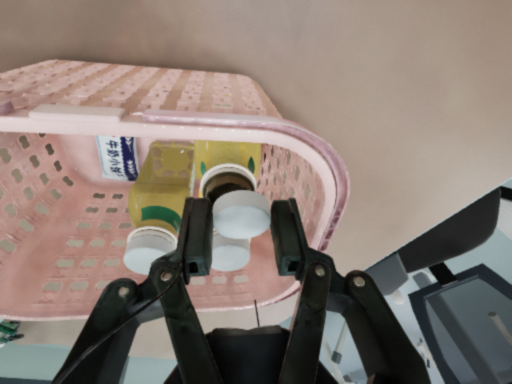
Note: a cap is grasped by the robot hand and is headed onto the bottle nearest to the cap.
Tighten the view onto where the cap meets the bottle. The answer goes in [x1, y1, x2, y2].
[180, 160, 310, 290]
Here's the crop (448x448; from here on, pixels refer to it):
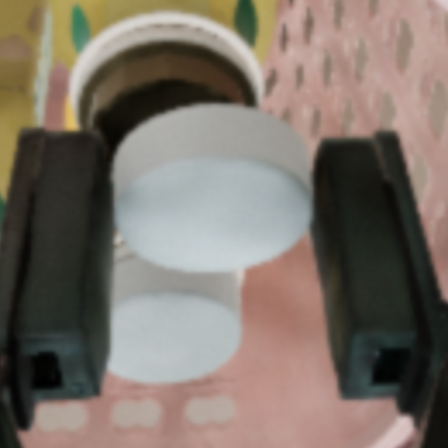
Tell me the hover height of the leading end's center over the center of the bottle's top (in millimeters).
8.5 mm
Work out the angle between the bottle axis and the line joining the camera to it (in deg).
42°
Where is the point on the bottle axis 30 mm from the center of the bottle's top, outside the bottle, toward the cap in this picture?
[174, 254]
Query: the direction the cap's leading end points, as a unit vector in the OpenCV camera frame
[-0.08, -0.75, 0.66]
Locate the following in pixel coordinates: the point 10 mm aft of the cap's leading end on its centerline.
[214, 210]
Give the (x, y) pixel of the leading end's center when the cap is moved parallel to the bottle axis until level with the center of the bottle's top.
[209, 139]
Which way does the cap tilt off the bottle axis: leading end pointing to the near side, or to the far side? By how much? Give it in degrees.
near side, 9°
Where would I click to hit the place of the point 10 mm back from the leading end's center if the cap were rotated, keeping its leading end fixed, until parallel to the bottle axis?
[215, 204]
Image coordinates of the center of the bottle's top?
[169, 142]
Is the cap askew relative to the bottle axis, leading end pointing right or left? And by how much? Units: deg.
right, 1°
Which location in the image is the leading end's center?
[212, 168]
